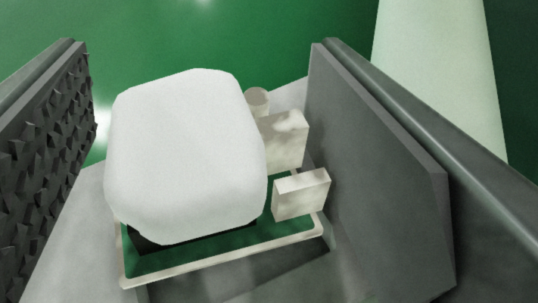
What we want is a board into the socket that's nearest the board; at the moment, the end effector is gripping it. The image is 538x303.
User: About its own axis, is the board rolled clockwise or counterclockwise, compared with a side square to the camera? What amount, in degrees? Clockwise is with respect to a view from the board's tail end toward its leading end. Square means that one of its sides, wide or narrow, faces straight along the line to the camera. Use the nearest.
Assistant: Counterclockwise, 6 degrees

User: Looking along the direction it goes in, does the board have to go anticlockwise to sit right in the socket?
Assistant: Yes

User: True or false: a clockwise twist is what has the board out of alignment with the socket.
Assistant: True

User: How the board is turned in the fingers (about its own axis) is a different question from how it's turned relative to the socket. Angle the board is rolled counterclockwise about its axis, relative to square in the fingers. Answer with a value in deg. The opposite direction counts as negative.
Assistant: 13

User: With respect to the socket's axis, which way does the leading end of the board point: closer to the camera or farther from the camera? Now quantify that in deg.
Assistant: Farther, 5 degrees

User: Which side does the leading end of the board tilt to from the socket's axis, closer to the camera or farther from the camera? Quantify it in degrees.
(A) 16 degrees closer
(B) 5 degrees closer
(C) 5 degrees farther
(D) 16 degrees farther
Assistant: C

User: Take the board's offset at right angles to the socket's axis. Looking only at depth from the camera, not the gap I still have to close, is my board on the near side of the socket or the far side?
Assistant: It's on the far side.

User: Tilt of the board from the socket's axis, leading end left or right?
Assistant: Left

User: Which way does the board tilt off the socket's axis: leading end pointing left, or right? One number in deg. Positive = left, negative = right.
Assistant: 5

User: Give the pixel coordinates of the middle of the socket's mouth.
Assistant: (213, 208)

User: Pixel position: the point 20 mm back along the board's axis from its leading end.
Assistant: (198, 125)

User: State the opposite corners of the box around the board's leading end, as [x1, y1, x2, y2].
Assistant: [108, 97, 331, 291]

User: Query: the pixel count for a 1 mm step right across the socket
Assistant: 4.2

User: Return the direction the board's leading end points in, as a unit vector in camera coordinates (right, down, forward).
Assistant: [0.09, 0.68, 0.73]

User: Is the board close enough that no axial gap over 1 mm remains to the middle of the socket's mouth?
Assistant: No

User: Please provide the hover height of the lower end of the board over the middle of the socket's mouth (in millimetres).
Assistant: 9 mm

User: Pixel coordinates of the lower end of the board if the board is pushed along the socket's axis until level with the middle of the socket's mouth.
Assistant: (212, 197)

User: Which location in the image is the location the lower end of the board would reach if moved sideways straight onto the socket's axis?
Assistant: (206, 189)
